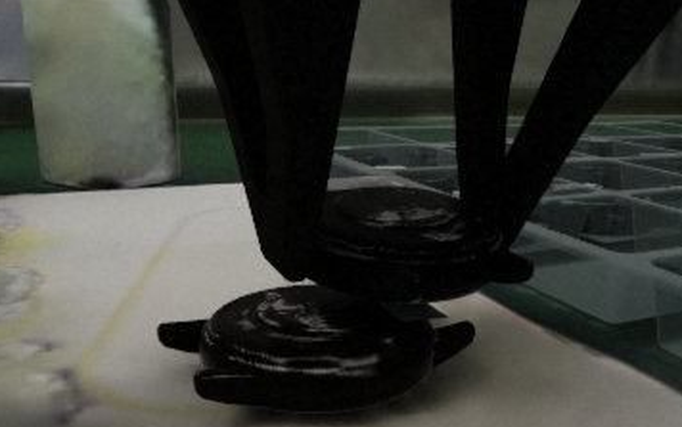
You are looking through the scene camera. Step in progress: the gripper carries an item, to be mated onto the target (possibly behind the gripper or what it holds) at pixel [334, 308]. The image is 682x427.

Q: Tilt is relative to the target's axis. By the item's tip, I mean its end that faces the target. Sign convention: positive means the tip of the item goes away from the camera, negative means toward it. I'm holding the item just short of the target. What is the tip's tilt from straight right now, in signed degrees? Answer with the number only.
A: 6

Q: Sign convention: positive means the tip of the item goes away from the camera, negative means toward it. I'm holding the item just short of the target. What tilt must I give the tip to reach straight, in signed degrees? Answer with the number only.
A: -6

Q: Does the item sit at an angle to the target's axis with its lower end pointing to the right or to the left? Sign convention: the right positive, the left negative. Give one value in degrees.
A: -4

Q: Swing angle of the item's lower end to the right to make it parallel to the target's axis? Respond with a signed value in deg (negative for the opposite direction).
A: 4

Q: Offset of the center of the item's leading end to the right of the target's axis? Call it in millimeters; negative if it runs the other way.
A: 11.1

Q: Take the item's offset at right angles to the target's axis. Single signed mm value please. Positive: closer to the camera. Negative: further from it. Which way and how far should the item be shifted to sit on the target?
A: 11.0

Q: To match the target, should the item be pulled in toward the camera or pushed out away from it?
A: Pulled in
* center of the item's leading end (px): (391, 262)
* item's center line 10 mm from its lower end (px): (395, 215)
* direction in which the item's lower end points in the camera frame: [-0.11, 0.91, 0.40]
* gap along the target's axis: 6.3 mm
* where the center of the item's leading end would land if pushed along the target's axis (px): (390, 291)
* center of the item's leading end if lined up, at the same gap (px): (334, 277)
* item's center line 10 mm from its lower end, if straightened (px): (392, 214)
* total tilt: 7°
